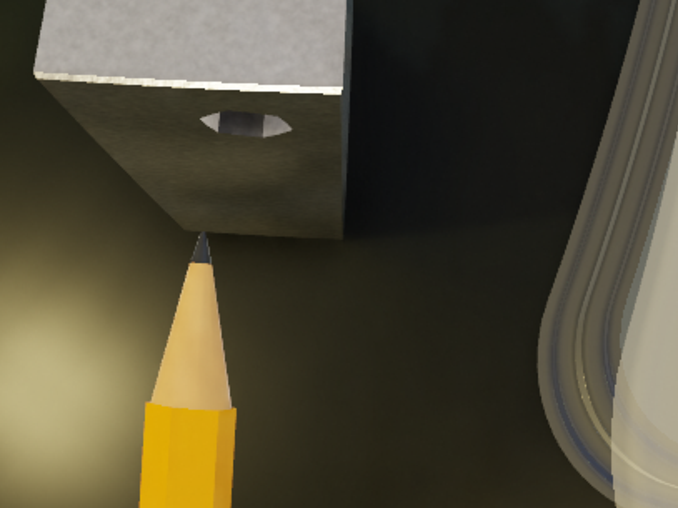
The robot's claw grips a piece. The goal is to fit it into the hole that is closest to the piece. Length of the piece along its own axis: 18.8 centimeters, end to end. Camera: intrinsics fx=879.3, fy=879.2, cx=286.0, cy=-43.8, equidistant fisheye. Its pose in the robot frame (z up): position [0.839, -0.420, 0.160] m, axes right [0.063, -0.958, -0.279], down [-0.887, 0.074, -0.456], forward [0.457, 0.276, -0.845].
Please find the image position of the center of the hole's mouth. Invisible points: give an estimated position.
[246, 124]
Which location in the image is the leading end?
[203, 231]
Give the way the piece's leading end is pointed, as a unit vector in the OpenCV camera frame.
[0.05, -0.91, 0.41]
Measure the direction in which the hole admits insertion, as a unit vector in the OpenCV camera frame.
[0.06, -0.89, 0.46]
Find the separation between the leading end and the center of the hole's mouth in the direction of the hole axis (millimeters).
13.6 mm
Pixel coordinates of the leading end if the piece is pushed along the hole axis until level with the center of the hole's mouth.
[216, 91]
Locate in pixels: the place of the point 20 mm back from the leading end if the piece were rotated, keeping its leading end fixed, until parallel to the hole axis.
[184, 449]
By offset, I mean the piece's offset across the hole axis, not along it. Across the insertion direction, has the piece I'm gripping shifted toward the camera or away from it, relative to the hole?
It has shifted toward the camera.
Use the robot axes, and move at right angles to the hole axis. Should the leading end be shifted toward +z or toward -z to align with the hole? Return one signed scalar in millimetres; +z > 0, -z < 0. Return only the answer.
-10.9
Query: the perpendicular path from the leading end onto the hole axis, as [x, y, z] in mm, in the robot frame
[0.0, 0.6, -10.9]
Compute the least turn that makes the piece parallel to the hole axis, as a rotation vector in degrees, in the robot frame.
[0, 3, 0]
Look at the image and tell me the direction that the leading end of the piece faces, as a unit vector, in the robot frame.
[1.00, 0.00, 0.05]
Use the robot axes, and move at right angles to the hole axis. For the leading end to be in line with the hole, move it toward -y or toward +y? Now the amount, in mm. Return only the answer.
+y, 0.6 mm
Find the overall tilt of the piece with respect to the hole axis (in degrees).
2.8°
